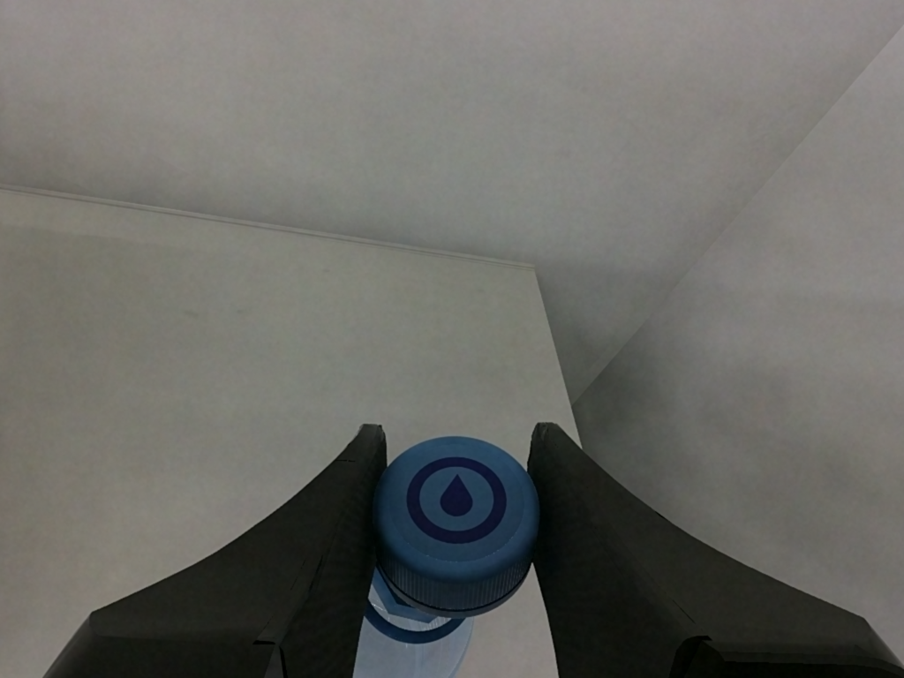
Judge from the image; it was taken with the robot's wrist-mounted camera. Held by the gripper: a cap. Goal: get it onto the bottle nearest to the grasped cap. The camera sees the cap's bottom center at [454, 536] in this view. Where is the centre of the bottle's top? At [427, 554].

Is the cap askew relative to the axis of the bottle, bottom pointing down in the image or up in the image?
down
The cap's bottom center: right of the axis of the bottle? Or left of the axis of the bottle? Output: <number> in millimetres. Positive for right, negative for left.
-0.2
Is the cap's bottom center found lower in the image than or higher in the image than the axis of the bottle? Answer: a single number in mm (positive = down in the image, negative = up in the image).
3.3
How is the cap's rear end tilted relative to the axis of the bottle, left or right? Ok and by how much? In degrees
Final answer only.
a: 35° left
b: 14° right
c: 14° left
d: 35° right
c
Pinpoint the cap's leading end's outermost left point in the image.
[374, 539]
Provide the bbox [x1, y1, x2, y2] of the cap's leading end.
[375, 471, 533, 619]
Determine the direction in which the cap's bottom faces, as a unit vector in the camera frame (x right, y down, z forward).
[-0.02, 0.77, 0.63]
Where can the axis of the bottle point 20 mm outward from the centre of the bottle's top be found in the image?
[451, 525]
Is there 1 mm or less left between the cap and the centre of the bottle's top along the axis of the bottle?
no
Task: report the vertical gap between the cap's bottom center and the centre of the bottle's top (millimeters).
22.9 mm
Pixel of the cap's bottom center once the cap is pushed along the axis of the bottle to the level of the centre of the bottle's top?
[426, 569]
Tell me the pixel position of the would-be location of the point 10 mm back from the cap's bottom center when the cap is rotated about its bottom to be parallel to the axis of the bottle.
[469, 518]
